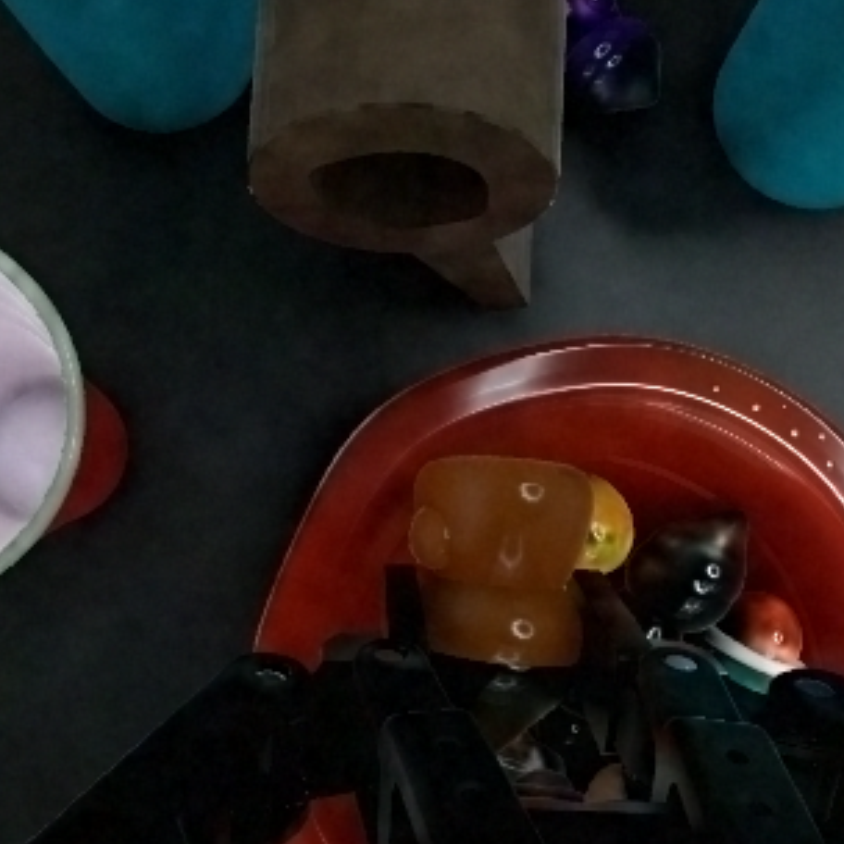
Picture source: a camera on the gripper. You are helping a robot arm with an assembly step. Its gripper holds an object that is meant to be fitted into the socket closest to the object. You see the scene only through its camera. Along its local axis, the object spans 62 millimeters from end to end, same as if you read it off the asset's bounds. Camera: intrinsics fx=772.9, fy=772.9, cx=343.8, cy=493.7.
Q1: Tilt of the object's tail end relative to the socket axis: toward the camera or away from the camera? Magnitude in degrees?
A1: Away, 2°

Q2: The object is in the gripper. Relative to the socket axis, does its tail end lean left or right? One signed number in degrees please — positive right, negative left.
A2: -1
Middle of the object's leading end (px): [501, 459]
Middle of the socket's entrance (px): [400, 194]
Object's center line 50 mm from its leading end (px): [487, 698]
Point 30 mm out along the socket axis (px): [392, 327]
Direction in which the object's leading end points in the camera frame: [0.06, -1.00, 0.03]
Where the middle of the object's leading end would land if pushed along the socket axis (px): [513, 192]
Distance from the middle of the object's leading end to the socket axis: 24.6 mm
